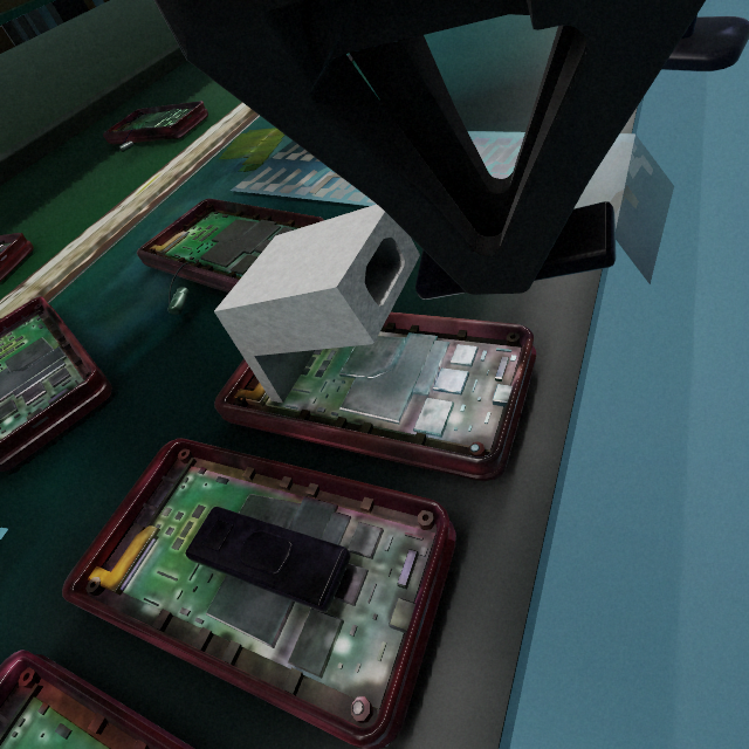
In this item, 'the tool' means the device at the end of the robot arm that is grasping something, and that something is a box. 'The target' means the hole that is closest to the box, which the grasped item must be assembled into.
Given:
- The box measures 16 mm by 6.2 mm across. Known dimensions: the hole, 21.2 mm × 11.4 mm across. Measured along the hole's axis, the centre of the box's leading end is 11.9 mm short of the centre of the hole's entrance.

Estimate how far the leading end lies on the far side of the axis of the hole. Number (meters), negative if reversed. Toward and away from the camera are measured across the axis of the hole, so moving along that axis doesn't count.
-0.0010

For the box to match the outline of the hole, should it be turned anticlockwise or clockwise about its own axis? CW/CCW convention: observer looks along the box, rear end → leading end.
Clockwise

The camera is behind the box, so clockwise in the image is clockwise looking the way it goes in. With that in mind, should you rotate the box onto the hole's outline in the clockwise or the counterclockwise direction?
Rotate it in the clockwise direction.

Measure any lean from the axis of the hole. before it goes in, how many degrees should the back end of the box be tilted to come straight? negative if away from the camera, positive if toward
+6°

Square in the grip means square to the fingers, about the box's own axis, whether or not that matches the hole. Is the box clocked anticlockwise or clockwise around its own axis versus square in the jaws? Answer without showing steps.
Anticlockwise

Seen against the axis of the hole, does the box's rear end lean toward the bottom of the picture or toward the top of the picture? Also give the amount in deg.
1 degree up
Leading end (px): (421, 272)
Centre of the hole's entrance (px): (384, 268)
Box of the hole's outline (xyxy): [365, 237, 404, 306]
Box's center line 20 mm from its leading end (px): (495, 257)
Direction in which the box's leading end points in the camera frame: [-0.85, 0.08, 0.52]
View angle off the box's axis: 66 degrees
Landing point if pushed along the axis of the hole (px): (384, 279)
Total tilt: 6 degrees
